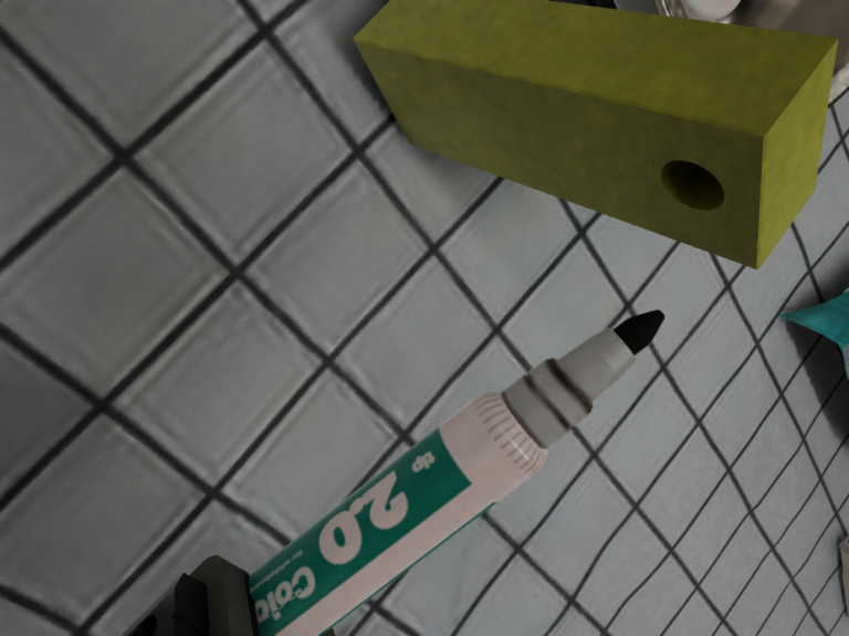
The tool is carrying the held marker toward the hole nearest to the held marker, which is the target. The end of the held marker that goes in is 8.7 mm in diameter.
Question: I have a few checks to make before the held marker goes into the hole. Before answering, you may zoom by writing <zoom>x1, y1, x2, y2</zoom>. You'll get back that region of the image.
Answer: <zoom>419, 100, 849, 530</zoom>
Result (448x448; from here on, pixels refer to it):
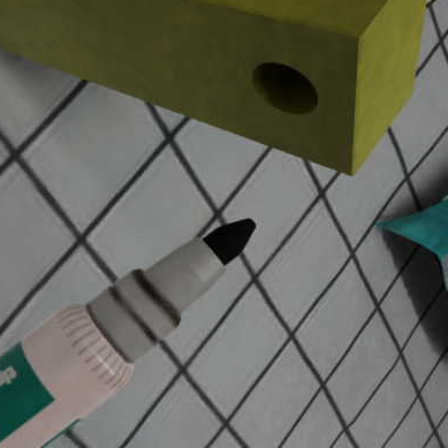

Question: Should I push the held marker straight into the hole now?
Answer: No. Swing the held marker's back end 15 deg right and 17 deg closer to the camera, pivoting on its leading end. Move the held marker 9 mm left and 6 mm farther from the camera. Then guide it straight in.

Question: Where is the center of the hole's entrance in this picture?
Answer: (283, 89)

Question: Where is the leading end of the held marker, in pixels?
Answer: (253, 221)

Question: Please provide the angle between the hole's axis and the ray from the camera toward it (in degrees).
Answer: 56 deg

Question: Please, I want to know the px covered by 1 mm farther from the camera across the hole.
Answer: 3.4

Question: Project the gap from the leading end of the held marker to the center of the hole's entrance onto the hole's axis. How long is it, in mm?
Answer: 27 mm

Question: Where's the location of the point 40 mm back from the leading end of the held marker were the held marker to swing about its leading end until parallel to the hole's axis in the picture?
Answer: (99, 430)

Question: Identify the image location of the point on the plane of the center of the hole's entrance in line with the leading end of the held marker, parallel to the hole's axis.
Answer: (344, 97)

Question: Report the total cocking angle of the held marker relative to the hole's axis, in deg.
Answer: 22 deg
